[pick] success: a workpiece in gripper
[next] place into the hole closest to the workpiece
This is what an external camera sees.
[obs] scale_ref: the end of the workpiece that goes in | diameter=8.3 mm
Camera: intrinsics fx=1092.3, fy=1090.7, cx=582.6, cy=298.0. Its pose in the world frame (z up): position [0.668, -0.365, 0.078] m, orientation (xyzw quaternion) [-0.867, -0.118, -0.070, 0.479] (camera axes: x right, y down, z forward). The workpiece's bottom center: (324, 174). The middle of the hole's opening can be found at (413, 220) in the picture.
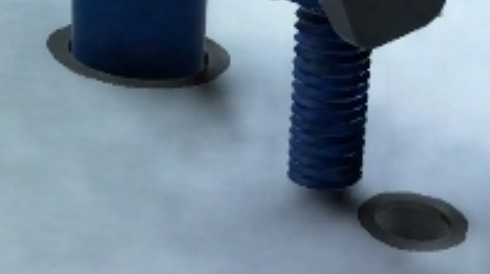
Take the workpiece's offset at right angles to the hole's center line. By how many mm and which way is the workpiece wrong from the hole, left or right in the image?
10 mm left
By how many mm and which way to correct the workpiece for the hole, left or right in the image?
10 mm right
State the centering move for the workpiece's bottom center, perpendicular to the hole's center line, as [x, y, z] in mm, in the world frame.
[10.9, -0.7, 0.0]
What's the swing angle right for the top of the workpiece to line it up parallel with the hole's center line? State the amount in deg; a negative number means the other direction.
+3
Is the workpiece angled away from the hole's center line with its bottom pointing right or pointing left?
right
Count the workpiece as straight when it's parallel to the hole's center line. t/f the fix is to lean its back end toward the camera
true
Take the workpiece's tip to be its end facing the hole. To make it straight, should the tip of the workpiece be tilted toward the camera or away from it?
The tip should be tilted 3° away from the camera.
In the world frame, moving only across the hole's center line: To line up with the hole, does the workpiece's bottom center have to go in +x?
yes
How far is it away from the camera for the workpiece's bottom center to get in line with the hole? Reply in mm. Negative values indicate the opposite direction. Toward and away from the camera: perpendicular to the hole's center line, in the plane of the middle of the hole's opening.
-3
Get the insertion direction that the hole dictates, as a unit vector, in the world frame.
[0.00, 0.00, -1.00]
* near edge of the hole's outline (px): (411, 240)
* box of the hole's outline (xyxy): [374, 200, 451, 241]
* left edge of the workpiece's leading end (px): (286, 170)
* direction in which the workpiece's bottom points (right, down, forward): [-0.18, 0.85, 0.49]
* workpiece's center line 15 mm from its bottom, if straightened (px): (340, 51)
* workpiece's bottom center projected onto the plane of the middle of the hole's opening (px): (322, 191)
